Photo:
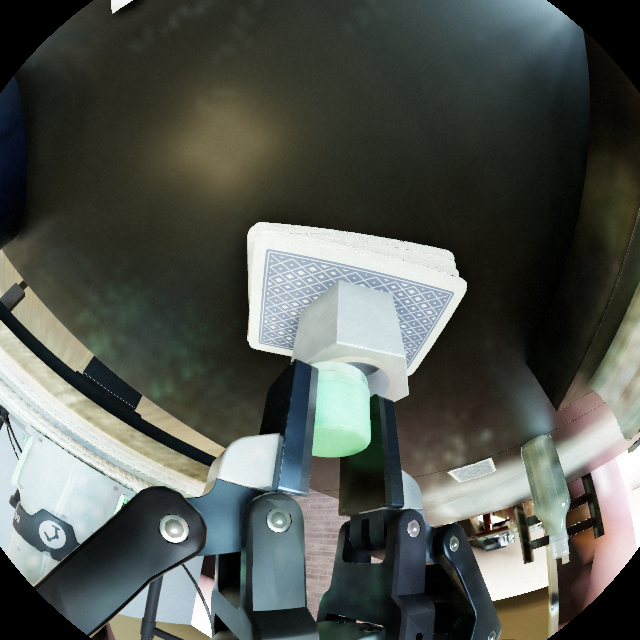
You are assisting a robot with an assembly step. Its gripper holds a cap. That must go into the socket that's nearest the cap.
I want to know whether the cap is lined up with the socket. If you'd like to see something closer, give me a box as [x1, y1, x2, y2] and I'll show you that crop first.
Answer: [180, 320, 400, 540]
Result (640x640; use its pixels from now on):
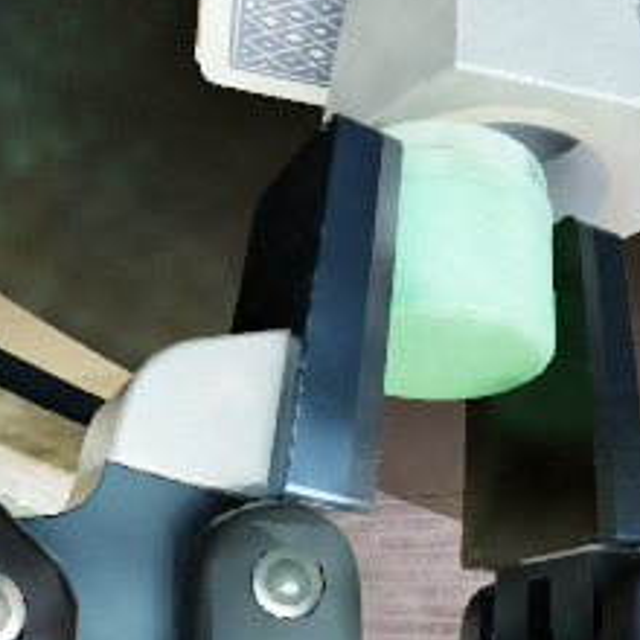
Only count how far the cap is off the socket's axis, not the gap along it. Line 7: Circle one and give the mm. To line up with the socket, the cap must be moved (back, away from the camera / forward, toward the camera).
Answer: Back, away from the camera, 3 mm
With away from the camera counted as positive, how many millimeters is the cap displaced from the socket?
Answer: -3 mm
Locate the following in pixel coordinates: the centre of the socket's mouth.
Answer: x=500, y=192
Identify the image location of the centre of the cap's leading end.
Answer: x=439, y=187
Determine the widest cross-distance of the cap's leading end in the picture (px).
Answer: 212 px
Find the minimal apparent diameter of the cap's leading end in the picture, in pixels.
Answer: 124 px
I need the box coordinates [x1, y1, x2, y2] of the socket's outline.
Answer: [391, 122, 609, 249]
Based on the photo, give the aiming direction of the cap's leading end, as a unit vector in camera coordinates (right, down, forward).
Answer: [0.06, -0.65, 0.76]
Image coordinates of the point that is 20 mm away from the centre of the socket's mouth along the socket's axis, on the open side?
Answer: x=500, y=341
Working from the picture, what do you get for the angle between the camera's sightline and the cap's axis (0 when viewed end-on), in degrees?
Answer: 54.1 deg
